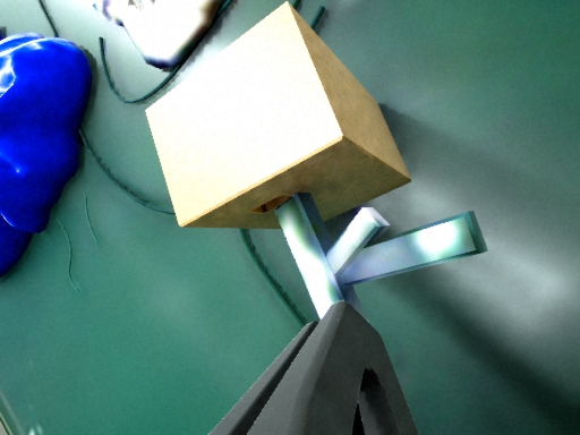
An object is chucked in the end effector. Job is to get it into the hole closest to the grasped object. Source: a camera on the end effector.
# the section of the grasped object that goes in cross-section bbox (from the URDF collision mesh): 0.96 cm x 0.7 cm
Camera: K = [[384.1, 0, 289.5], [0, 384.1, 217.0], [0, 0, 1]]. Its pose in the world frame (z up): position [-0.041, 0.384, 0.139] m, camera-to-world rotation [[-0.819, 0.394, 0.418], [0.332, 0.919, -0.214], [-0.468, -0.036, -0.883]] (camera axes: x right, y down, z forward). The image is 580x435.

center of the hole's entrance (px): x=272, y=204
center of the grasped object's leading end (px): x=291, y=200
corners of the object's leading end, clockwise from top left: x=271, y=208, x=294, y=192, x=312, y=192, x=288, y=207
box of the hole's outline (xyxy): [249, 194, 295, 212]
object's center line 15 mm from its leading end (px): x=312, y=253
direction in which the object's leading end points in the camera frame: [-0.34, -0.91, 0.25]
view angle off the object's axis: 73°
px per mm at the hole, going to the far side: 1.0
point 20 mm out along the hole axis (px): x=298, y=276
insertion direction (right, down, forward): [-0.33, -0.92, 0.21]
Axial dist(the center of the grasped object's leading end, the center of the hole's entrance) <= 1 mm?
yes
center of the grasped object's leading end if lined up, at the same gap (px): x=273, y=206
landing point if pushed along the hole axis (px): x=290, y=198
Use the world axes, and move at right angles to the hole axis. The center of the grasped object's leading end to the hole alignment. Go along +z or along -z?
+z
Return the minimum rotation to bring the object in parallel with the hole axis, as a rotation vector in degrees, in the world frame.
[-1, 0, -2]
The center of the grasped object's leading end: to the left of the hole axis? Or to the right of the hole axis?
right
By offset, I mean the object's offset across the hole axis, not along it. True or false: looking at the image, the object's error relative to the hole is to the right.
True
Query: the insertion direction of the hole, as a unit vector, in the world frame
[0.00, -1.00, 0.00]
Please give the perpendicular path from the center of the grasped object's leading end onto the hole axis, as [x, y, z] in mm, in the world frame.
[4.4, 0.0, 2.4]
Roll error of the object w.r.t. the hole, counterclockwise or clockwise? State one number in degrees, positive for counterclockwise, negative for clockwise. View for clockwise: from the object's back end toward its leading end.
14
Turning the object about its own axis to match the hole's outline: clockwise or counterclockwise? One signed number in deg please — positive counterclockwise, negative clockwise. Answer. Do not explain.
-14
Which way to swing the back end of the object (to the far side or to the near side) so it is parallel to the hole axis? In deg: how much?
far side, 2°
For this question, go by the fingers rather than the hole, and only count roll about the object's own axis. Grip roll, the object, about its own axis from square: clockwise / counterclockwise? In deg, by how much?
counterclockwise, 7°
